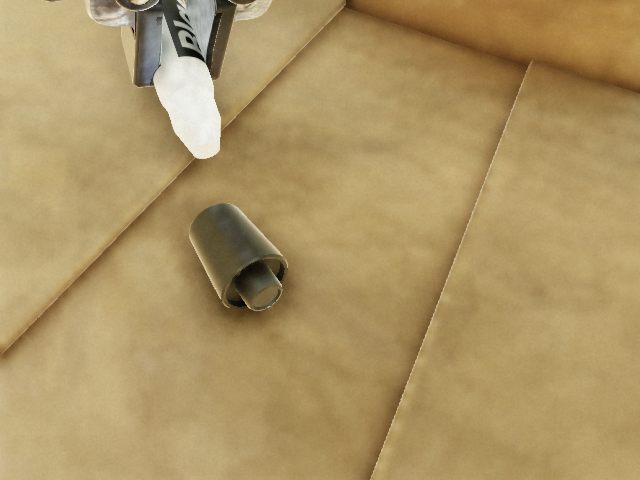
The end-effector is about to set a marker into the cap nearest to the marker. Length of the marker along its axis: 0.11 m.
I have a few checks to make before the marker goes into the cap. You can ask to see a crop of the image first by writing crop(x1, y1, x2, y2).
crop(110, 40, 370, 300)
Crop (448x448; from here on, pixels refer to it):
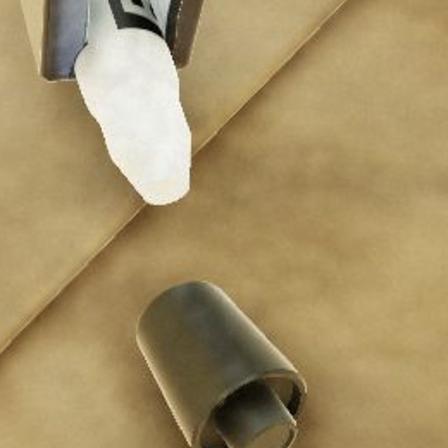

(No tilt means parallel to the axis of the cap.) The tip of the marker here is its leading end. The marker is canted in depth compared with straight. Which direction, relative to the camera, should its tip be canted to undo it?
Toward the camera

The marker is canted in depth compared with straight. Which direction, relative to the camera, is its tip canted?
Away from the camera

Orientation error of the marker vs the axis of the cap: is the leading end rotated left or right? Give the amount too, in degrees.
16° left

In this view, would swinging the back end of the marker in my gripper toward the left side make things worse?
No

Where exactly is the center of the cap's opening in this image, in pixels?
(180, 318)

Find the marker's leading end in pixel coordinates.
(166, 190)

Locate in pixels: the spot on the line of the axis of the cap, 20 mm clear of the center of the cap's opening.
(125, 240)

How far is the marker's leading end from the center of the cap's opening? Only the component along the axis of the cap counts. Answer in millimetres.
26 mm

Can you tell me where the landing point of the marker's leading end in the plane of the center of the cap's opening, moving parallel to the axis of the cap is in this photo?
(240, 287)
